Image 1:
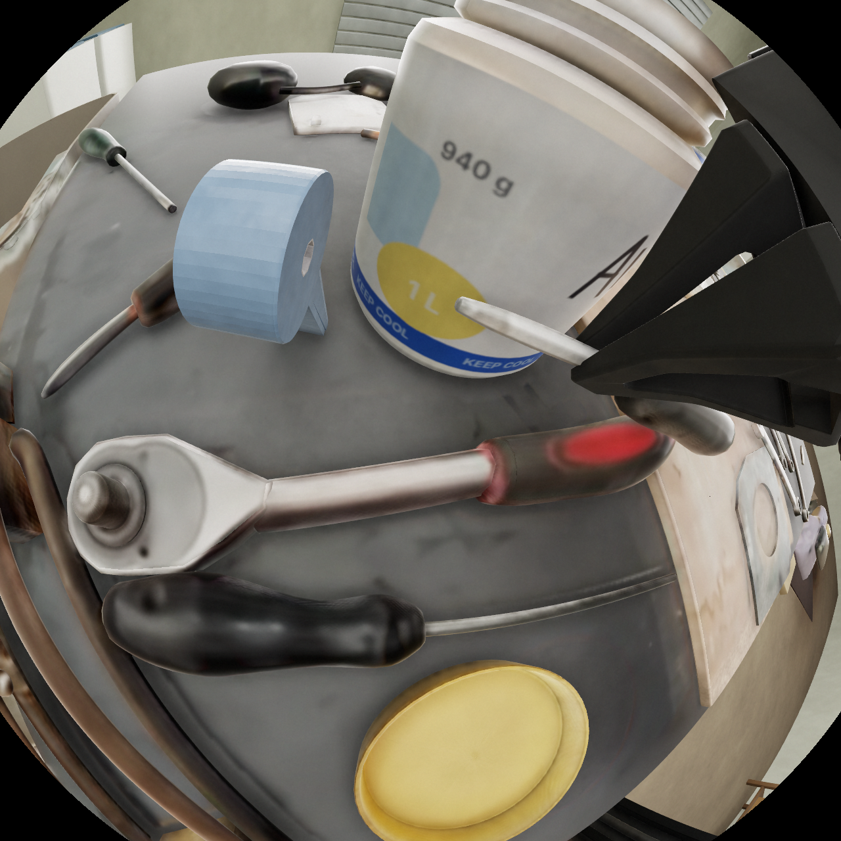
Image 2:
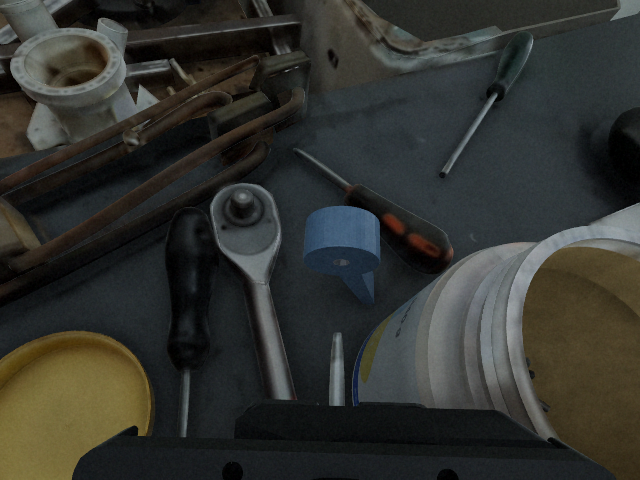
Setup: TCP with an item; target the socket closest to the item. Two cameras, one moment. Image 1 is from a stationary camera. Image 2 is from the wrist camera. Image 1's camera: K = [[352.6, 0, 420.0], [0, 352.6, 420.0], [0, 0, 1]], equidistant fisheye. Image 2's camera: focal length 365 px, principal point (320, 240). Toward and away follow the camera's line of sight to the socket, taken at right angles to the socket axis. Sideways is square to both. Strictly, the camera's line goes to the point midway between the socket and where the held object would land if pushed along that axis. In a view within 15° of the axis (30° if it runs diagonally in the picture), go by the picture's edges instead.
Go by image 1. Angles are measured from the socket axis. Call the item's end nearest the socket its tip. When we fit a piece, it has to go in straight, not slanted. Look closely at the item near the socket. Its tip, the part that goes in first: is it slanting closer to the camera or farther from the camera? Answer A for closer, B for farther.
A
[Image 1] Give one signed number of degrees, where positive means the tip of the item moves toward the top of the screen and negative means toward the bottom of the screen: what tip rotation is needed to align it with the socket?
-4
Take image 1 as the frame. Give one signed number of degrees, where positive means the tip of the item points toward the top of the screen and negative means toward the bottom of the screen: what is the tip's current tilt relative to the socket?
4
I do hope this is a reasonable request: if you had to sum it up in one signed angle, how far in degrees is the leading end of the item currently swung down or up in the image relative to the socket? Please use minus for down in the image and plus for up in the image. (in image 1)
+4°
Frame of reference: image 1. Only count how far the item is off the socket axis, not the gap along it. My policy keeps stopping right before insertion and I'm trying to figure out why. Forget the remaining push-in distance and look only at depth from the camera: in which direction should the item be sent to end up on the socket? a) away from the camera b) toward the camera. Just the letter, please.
b
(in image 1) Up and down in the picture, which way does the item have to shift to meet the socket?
Up
